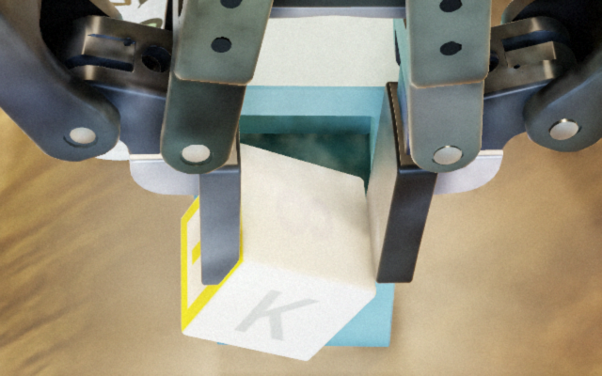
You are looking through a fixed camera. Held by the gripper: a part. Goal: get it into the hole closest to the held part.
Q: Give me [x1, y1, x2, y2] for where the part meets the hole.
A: [90, 46, 420, 376]
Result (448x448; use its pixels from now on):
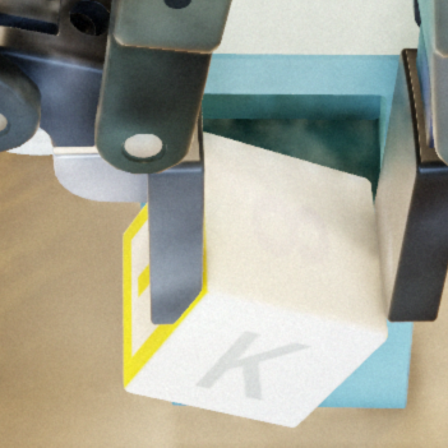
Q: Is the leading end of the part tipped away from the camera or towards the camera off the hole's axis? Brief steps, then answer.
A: If it were straight, the part would be seen about 56° from end-on
It's seen about 53° from end-on
Its rear end leans 56 - 53 = 3° towards the camera, so its leading end points away from the camera
Final answer: Away
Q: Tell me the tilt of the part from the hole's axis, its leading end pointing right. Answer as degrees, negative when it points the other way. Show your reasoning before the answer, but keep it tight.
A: Leading end at (245, 205)
20 mm back along its center line: (251, 313)
If it were straight, that would be at (240, 317)
The difference has a component of 11.2 px right
At about 6.73 px/mm, that's 11.2 / 6.73 = 1.7 mm
Its rear end leans asin(1.7 / 20) = 5° that way, so its leading end points left
Final answer: -5
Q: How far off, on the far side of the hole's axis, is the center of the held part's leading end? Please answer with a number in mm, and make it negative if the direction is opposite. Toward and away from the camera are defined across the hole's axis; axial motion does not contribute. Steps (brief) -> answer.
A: Leading end at (245, 205), hole at (283, 153)
Gap along the axis ≈ 3.9 mm
Pushed straight in, it lands at (245, 184)
Its miss has a component of 32.8 px away from the camera
Scale that way ≈ 3.71 px/mm
Offset = 32.8 / 3.71 = 8.8 mm
Final answer: 8.8
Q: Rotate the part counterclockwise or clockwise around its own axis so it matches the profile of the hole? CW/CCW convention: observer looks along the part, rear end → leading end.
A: Counterclockwise
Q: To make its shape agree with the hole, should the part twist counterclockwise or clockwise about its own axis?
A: Counterclockwise
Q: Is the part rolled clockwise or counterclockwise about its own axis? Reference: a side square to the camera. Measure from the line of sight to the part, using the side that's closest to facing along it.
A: Clockwise
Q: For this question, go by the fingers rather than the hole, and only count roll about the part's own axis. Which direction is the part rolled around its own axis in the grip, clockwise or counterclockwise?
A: Clockwise
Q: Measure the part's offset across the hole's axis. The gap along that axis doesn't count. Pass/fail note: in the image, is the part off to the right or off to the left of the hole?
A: Off to the left
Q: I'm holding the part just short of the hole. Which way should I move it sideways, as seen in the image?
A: Right.
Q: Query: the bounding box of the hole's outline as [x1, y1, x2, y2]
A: [177, 93, 386, 208]
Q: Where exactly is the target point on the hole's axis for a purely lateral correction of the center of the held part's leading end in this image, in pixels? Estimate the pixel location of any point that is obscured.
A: (283, 174)
